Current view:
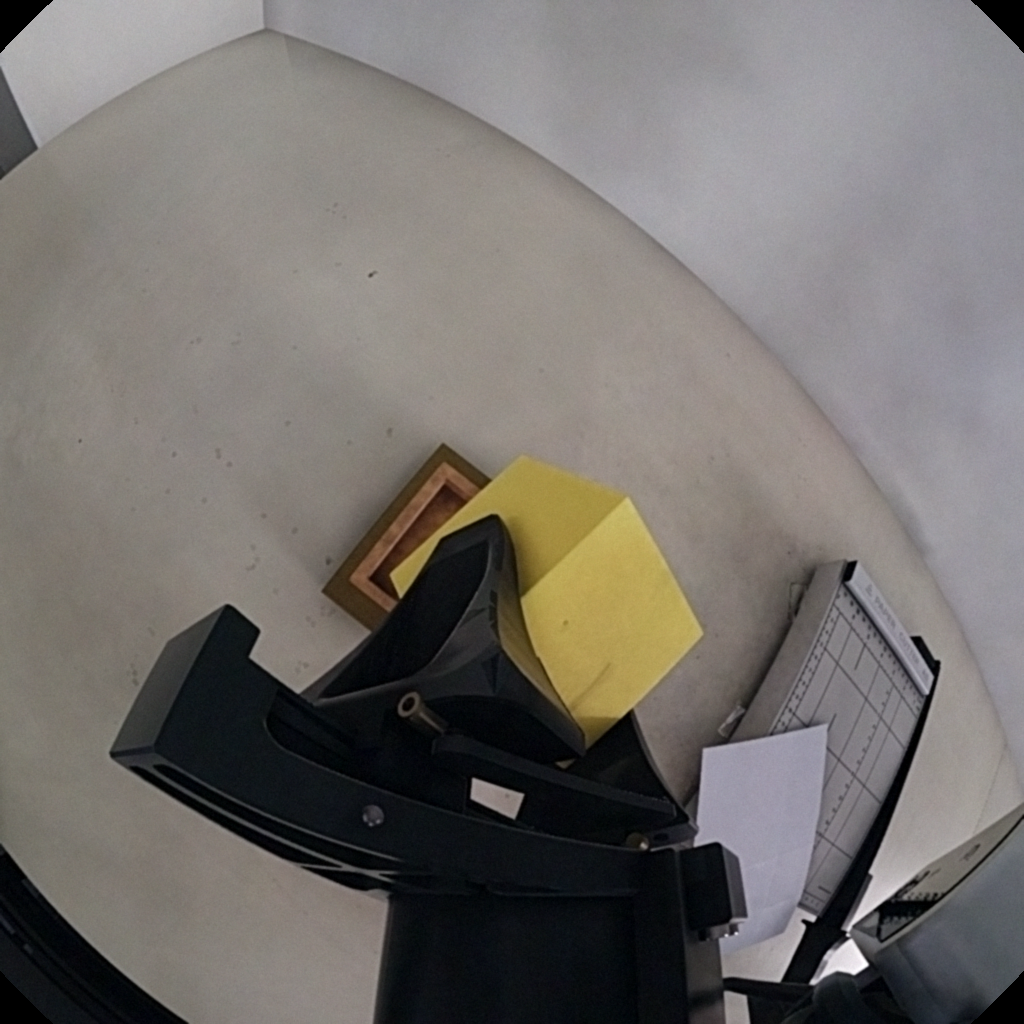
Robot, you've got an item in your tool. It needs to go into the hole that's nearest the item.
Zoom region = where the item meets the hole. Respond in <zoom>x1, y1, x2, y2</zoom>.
<zoom>260, 410, 690, 840</zoom>
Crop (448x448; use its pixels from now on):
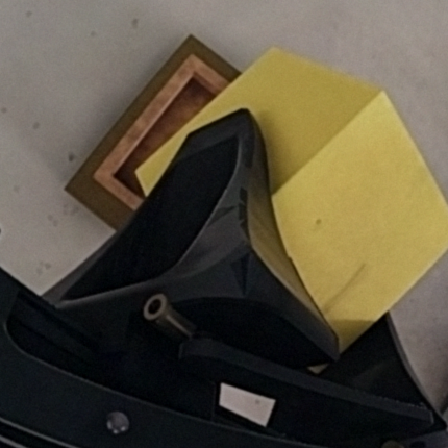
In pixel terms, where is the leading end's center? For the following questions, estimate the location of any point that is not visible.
[256, 168]
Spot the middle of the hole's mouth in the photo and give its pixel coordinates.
[207, 163]
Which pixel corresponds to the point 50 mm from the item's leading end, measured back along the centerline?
[331, 239]
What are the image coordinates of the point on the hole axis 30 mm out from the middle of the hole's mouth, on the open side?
[216, 154]
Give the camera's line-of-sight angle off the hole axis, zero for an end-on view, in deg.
10°
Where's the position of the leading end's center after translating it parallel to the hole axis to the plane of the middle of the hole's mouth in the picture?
[231, 180]
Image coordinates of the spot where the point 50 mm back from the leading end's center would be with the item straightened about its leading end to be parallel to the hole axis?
[301, 146]
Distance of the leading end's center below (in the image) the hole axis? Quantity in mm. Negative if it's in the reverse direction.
7.3
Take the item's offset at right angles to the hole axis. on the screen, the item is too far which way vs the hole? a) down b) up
a
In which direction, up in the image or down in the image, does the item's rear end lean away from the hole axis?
Down
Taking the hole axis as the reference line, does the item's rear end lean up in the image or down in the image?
Down
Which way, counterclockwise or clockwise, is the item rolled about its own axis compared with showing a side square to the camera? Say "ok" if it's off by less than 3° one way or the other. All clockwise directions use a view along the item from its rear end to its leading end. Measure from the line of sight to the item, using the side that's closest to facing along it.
Clockwise
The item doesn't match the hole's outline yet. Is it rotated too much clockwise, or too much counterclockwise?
It's rotated too much clockwise.
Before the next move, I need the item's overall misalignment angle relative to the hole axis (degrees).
30°
